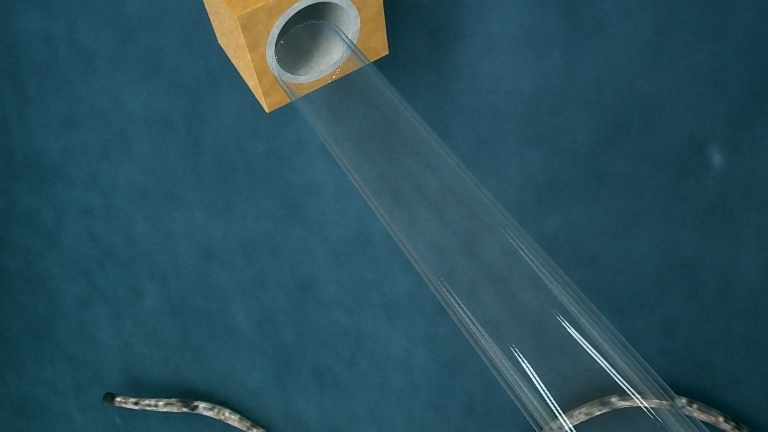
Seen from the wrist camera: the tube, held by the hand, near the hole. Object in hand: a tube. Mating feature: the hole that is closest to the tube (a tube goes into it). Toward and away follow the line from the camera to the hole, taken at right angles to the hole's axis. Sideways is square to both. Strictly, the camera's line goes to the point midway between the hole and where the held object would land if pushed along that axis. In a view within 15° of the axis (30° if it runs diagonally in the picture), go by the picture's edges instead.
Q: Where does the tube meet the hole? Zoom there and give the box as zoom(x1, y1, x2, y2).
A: zoom(160, 0, 480, 320)
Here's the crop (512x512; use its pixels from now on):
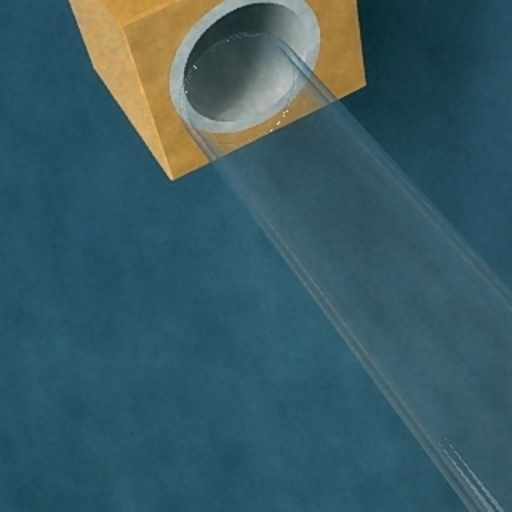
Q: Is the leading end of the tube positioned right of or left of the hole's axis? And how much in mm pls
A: 3.3 mm left
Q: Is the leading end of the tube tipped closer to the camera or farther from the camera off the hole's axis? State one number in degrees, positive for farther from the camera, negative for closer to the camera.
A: 6
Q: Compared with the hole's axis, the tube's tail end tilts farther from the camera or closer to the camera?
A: Closer
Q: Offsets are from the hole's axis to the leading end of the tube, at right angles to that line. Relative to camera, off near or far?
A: Near
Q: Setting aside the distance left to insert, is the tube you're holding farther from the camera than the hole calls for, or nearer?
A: Nearer
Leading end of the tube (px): (239, 90)
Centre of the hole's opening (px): (246, 64)
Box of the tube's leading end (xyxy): [177, 30, 298, 147]
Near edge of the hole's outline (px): (214, 22)
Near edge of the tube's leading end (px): (205, 48)
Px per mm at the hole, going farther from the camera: 4.8
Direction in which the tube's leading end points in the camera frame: [-0.48, -0.64, 0.60]
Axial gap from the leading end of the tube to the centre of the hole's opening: 5.5 mm
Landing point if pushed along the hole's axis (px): (222, 69)
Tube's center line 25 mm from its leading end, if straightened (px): (323, 198)
